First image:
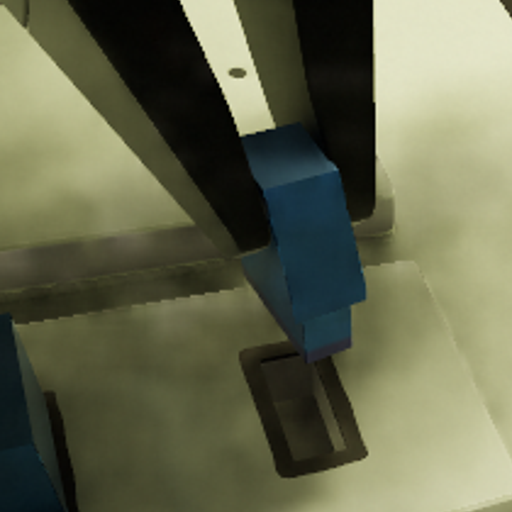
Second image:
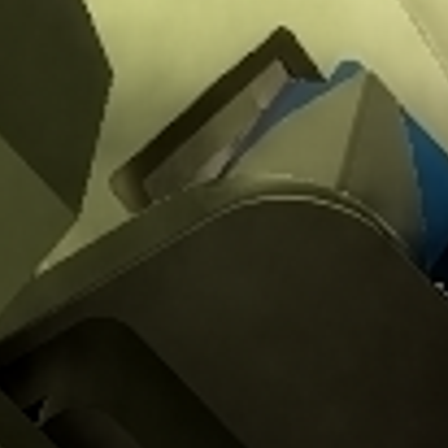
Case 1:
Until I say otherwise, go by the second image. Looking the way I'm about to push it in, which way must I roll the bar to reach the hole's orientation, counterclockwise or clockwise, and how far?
Clockwise, 12°.

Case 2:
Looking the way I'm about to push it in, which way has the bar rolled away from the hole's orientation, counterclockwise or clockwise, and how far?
Counterclockwise, 12°.

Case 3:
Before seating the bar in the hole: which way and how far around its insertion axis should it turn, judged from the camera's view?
clockwise 12°

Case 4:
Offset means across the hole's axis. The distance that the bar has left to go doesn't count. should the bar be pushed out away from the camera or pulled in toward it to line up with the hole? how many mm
pushed out away from the camera, 5 mm

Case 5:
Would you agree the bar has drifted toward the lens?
Yes

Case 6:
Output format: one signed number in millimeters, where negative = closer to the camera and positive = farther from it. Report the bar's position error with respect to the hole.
-5

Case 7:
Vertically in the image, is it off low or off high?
Low
